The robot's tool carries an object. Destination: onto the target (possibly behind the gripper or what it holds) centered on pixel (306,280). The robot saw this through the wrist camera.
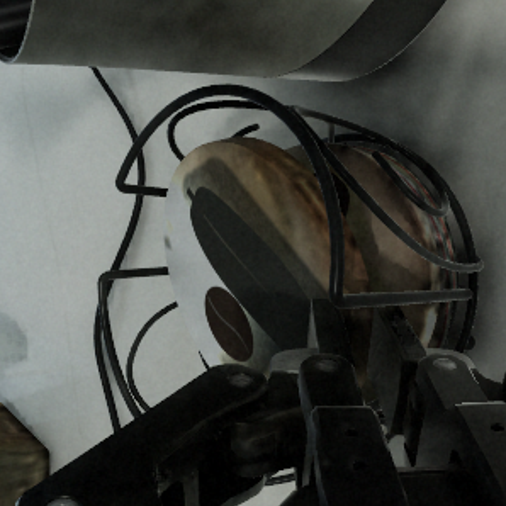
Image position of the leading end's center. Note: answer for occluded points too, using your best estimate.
[264, 282]
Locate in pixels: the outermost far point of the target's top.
[216, 286]
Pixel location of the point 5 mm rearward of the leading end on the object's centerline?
[252, 287]
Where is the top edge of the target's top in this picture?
[296, 144]
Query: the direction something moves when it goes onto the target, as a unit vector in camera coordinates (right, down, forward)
[0.72, -0.04, 0.69]
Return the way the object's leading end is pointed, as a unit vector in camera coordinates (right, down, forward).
[0.78, -0.31, 0.54]
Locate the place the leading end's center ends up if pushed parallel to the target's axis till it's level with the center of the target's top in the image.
[305, 279]
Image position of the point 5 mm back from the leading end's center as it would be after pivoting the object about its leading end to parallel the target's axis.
[253, 283]
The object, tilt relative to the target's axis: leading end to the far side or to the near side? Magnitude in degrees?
near side, 9.6°
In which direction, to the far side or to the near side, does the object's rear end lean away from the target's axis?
far side
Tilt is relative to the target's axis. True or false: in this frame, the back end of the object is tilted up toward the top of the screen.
False
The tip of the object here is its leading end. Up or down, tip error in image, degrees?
Up 15.1°
